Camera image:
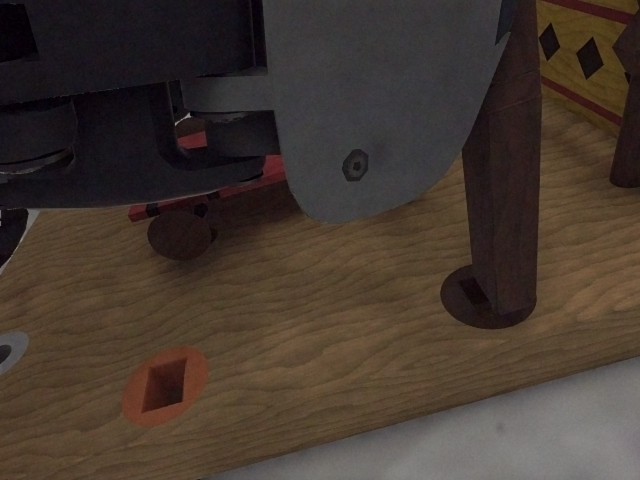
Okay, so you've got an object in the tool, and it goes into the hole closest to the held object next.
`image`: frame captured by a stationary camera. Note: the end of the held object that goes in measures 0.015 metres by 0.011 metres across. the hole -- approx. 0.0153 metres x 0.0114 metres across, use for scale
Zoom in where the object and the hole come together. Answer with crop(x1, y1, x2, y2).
crop(370, 140, 640, 410)
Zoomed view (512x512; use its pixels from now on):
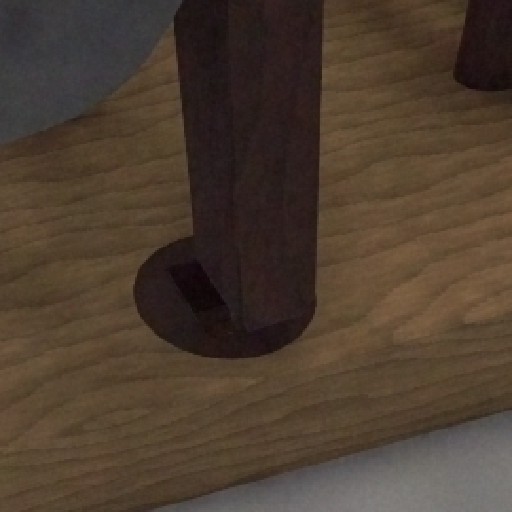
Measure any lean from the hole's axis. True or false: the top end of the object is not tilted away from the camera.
True
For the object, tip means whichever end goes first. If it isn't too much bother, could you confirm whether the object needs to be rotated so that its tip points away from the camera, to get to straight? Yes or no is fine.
No
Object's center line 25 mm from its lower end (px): [248, 169]
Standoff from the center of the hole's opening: 6.8 mm
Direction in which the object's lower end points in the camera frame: [0.28, 0.74, 0.61]
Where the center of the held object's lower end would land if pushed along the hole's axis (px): [251, 324]
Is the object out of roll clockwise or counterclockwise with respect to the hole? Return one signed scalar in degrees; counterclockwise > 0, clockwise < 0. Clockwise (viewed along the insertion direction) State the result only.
0
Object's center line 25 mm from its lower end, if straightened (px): [260, 166]
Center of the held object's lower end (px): [253, 294]
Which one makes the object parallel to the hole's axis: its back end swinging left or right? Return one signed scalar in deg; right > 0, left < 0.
3
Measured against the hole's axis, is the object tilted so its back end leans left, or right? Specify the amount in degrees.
3° left
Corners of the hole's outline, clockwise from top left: [167, 268], [234, 250], [281, 316], [207, 336]
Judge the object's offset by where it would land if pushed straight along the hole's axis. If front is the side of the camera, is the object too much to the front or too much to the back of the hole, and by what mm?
Too much to the front, 6.5 mm.
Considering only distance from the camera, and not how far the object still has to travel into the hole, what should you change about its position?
Move it farther from the camera
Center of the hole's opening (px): [221, 291]
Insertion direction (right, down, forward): [0.22, 0.76, 0.61]
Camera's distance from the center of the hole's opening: 14.8 cm
